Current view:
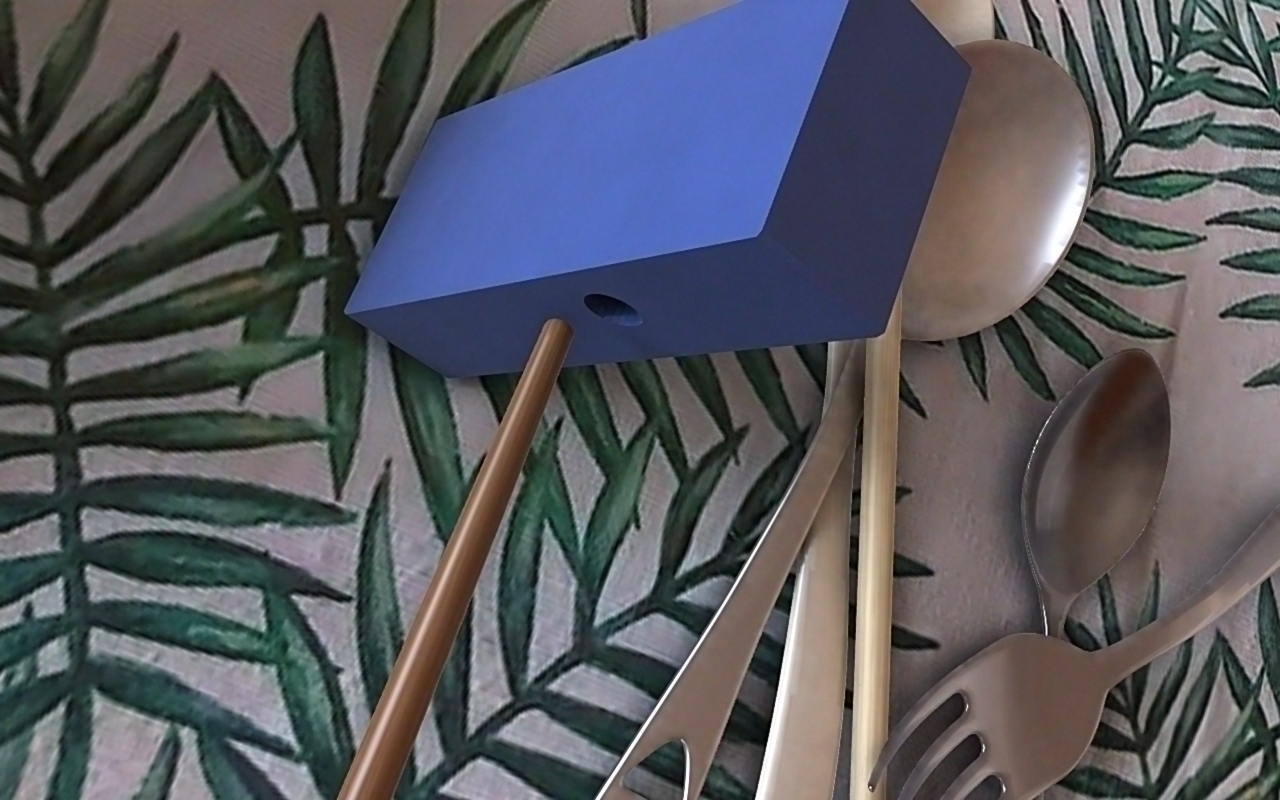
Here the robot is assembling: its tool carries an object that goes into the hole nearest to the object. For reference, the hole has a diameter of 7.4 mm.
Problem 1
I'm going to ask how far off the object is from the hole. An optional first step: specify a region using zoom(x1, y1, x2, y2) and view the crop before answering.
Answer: zoom(360, 190, 720, 550)
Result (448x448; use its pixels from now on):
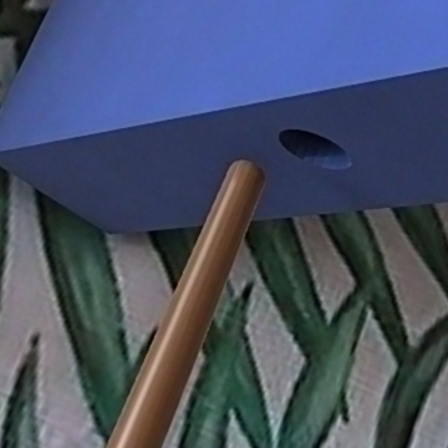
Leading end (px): [251, 165]
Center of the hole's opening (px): [314, 149]
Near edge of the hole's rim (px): [321, 135]
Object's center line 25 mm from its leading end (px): [150, 408]
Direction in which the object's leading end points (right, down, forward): [0.34, -0.89, 0.30]
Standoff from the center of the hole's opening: 3.9 mm
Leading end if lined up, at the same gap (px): [300, 184]
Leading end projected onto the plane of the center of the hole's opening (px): [266, 130]
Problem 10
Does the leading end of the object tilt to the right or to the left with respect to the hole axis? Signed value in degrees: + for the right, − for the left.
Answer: 0
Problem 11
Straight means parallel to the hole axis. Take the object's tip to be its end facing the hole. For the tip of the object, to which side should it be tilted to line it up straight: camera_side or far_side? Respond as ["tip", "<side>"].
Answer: ["tip", "far_side"]
